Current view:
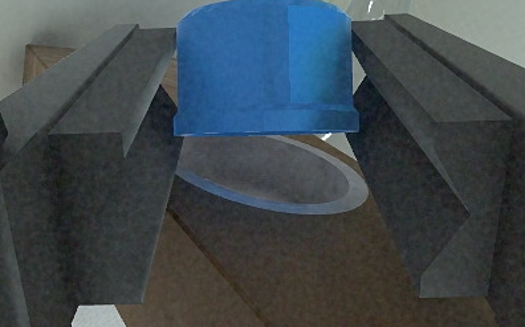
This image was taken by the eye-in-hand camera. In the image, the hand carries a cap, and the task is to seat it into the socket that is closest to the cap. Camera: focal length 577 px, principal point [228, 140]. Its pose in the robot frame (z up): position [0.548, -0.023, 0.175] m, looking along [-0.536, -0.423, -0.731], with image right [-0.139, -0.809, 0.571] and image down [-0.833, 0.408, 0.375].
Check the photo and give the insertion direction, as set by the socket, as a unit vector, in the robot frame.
[-0.91, 0.41, 0.00]
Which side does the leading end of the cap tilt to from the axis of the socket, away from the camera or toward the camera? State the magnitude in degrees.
toward, 18°
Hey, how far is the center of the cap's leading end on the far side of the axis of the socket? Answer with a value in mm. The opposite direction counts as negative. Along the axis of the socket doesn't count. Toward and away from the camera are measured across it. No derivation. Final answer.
-15.1
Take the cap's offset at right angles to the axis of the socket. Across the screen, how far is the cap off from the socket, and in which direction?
0.6 mm to the left
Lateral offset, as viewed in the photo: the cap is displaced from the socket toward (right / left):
Left
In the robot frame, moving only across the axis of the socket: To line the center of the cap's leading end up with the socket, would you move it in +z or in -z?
-z
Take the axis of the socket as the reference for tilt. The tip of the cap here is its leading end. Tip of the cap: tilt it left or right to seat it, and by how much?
Left by 15°
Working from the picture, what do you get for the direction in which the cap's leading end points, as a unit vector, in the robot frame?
[-0.83, 0.40, 0.40]
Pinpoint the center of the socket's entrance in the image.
[261, 162]
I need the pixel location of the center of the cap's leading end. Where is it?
[265, 133]
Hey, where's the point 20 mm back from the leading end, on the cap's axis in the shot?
[263, 22]
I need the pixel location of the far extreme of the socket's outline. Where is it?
[267, 137]
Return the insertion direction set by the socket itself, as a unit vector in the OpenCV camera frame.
[-0.20, 0.93, 0.32]
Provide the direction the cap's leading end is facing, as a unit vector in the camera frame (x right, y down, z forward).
[0.02, 1.00, -0.01]
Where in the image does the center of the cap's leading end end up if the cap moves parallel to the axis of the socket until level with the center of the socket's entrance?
[252, 188]
